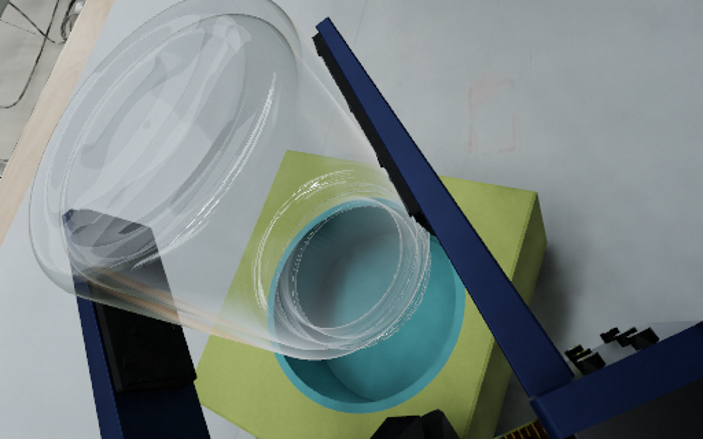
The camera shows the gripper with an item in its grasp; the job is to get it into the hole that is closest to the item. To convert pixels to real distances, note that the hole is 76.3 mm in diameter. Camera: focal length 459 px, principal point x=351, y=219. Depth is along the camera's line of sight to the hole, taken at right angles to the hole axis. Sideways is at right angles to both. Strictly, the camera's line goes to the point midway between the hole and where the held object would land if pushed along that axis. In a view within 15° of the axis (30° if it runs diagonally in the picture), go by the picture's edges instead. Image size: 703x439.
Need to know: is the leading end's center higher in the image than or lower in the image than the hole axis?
Higher

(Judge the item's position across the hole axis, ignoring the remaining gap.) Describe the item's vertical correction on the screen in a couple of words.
Move it down

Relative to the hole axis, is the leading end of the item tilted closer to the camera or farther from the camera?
Closer

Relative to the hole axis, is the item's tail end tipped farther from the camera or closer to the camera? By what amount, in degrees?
4 deg farther

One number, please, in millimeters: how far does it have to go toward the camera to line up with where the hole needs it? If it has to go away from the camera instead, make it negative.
+4.4 mm

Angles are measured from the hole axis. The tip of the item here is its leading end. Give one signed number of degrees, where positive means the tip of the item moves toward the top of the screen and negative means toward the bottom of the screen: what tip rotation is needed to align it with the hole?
3

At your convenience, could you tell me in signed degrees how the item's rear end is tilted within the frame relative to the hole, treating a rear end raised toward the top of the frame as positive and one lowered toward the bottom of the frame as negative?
+3°

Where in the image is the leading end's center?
x=356, y=270

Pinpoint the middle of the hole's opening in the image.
x=357, y=297

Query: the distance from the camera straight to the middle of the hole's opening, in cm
18.0 cm

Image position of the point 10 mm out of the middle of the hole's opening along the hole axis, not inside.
x=346, y=292

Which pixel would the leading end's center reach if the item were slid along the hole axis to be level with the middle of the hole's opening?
x=359, y=271
